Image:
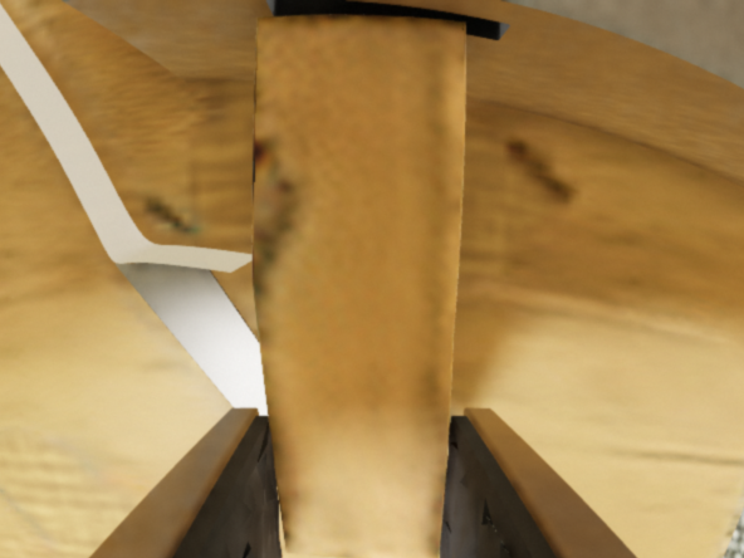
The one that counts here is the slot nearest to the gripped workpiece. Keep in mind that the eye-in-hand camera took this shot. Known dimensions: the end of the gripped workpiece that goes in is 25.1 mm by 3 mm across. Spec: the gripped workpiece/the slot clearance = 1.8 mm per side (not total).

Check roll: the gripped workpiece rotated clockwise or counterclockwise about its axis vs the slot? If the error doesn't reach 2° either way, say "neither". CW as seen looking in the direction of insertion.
neither
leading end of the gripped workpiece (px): (361, 16)
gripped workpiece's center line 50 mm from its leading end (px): (361, 398)
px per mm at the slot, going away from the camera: 2.9
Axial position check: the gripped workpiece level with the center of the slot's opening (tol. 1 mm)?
yes
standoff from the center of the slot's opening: 1.0 mm
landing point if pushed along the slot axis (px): (361, 9)
